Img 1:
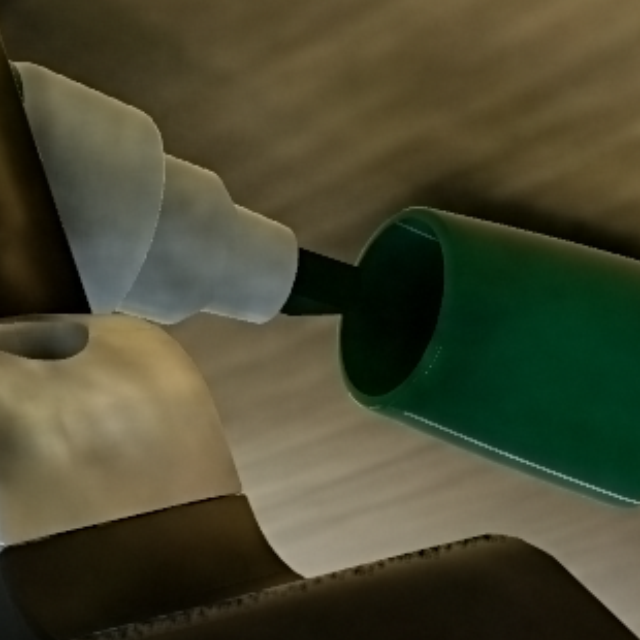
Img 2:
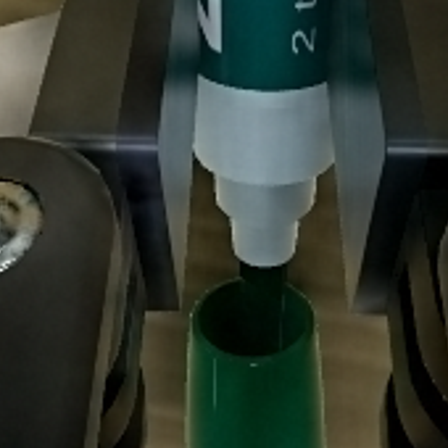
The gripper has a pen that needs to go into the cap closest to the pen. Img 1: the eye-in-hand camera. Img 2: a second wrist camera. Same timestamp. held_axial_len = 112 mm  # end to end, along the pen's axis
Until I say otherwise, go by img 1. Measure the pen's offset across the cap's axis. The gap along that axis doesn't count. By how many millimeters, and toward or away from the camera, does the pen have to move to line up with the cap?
3 mm away from the camera.

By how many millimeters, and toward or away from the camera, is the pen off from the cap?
3 mm toward the camera.

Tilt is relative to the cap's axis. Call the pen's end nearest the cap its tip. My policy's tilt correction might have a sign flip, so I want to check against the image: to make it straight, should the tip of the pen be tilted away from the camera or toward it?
The tip should be tilted toward the camera.

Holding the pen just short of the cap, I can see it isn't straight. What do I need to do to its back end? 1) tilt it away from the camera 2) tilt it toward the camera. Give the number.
1

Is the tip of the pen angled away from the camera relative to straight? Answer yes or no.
yes
